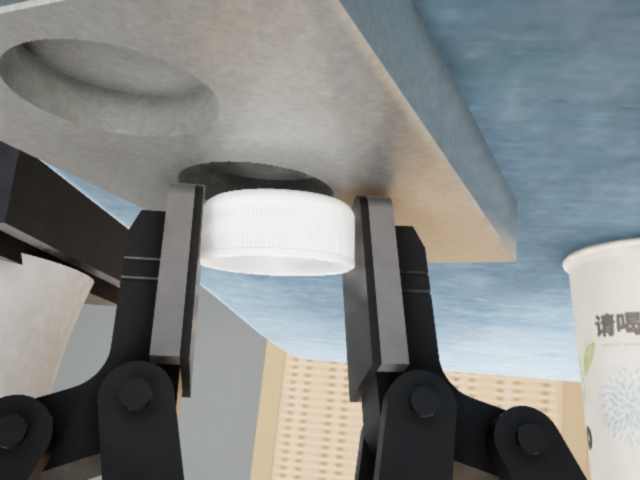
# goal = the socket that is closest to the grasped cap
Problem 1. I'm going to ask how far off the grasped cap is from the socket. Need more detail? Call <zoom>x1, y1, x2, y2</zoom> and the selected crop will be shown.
<zoom>60, 20, 440, 400</zoom>
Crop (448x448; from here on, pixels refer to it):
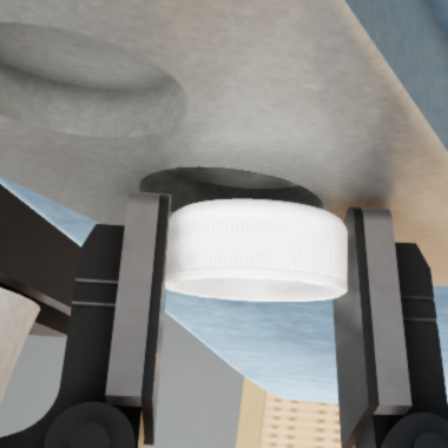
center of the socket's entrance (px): (231, 199)
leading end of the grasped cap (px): (258, 216)
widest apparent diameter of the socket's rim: 185 px
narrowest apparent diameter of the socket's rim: 56 px
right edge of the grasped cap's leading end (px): (344, 221)
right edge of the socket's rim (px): (322, 210)
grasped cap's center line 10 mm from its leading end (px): (255, 272)
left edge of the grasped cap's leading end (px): (170, 212)
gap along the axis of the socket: 3 mm
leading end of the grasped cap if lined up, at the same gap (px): (229, 217)
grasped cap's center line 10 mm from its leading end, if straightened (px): (252, 271)
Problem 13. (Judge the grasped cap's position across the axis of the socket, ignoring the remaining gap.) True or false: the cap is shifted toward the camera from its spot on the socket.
True
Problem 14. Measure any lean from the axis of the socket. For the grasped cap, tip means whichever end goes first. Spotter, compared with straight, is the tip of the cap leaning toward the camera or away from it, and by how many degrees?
Toward the camera, 4.1°
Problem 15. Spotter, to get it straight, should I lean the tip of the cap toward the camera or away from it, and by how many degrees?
Away from the camera, 4.1°
